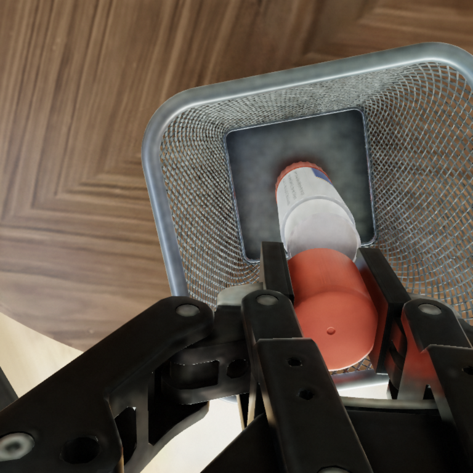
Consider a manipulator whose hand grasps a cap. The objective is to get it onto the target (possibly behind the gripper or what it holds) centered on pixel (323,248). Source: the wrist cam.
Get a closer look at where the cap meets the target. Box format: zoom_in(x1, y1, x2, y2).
zoom_in(200, 150, 420, 370)
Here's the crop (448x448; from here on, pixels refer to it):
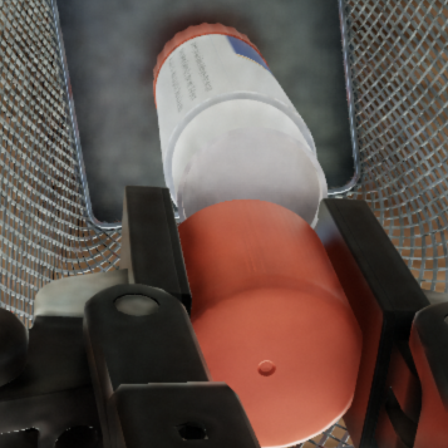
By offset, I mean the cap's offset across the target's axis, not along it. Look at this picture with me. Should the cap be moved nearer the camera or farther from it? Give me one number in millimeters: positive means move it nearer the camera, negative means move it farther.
+10.3 mm
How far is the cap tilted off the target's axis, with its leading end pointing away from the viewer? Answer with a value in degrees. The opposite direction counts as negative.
-6
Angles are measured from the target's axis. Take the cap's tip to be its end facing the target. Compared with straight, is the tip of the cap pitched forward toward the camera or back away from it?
The tip is pitched forward toward the camera.
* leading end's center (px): [240, 278]
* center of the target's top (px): [251, 199]
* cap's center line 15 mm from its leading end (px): [254, 327]
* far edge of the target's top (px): [272, 266]
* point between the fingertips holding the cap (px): [237, 251]
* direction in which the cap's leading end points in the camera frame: [0.01, -0.37, 0.93]
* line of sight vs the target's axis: 18 degrees
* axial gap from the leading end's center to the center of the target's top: 4.1 mm
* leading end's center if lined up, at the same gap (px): [254, 207]
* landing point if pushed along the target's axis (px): [238, 269]
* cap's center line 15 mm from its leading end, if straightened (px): [251, 318]
